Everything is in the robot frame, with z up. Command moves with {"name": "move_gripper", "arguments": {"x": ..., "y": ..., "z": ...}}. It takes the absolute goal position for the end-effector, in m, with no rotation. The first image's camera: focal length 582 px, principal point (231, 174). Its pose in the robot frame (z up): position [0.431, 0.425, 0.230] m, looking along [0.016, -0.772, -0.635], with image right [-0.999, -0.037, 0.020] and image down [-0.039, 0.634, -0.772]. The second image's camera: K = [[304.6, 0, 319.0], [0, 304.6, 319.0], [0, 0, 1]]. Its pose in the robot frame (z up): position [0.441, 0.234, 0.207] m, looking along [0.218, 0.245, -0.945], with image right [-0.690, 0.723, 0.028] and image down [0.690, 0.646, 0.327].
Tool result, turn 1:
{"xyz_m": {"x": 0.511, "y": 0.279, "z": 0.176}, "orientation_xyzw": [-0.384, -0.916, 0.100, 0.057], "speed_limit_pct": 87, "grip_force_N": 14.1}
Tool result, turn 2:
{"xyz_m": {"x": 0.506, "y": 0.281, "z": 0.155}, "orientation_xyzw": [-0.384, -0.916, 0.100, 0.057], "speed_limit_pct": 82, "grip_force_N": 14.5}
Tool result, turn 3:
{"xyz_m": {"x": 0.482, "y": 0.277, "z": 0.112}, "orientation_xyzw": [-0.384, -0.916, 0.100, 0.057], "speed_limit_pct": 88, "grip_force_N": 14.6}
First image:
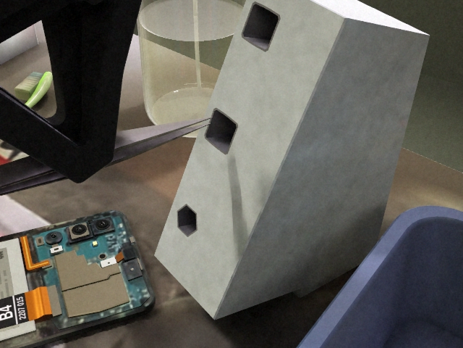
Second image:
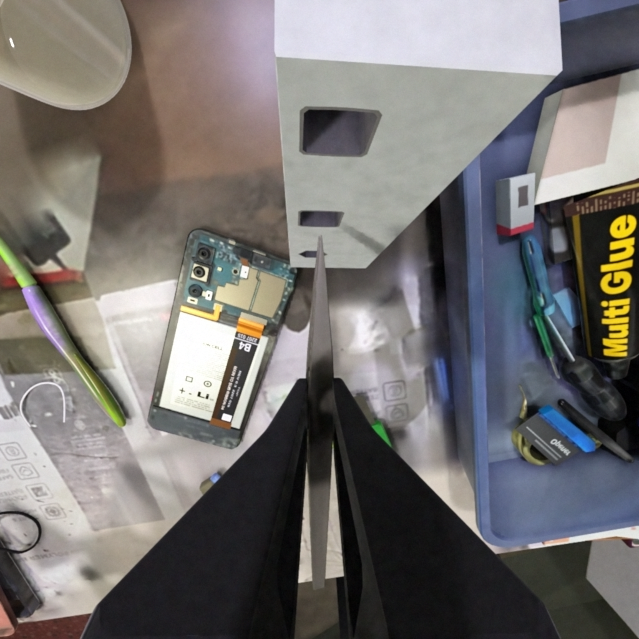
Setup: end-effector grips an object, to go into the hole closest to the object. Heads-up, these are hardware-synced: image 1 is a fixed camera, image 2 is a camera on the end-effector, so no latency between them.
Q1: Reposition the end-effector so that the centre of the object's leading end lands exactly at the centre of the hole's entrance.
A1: {"name": "move_gripper", "arguments": {"x": 0.478, "y": 0.274, "z": 0.105}}
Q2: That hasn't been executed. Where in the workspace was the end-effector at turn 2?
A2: {"x": 0.506, "y": 0.281, "z": 0.155}
